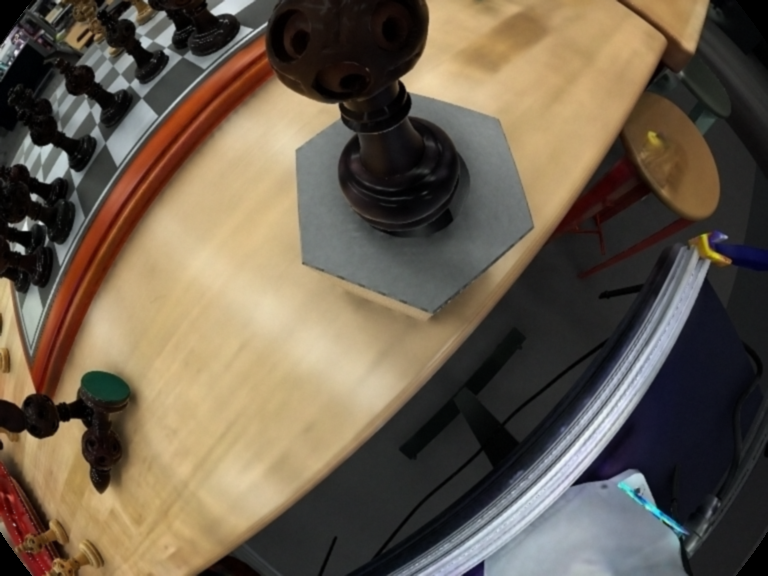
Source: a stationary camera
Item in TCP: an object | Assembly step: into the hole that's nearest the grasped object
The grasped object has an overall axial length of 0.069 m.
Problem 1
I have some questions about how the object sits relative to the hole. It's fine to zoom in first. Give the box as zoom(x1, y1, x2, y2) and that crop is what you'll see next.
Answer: zoom(200, 0, 540, 340)
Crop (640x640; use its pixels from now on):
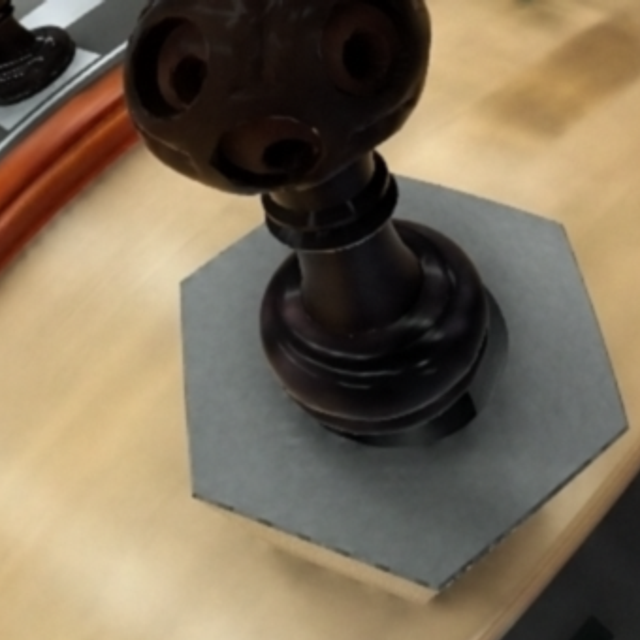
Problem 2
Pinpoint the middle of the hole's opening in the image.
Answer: (393, 338)
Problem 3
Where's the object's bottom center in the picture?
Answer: (380, 338)
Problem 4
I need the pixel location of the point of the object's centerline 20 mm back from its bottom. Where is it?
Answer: (347, 242)
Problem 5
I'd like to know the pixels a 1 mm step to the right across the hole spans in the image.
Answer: 7.3
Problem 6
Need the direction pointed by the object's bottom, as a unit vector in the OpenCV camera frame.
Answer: [0.22, 0.19, 0.96]
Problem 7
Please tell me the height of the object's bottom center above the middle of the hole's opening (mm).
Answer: 3.3 mm
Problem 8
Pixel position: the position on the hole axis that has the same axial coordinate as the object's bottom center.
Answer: (392, 326)
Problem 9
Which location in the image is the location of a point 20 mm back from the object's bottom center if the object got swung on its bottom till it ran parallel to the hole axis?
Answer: (371, 248)
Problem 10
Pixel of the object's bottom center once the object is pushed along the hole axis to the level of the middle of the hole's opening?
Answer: (381, 349)
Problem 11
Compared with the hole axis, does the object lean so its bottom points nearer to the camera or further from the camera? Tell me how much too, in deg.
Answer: Nearer, 3°
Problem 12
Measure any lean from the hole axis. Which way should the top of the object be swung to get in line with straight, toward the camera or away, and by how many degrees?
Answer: Toward the camera, 3°
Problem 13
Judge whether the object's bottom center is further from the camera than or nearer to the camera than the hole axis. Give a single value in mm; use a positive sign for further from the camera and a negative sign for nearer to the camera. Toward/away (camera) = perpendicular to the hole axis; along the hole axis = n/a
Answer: -1.7
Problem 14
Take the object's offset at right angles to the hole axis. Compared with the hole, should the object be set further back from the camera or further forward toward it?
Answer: Further back
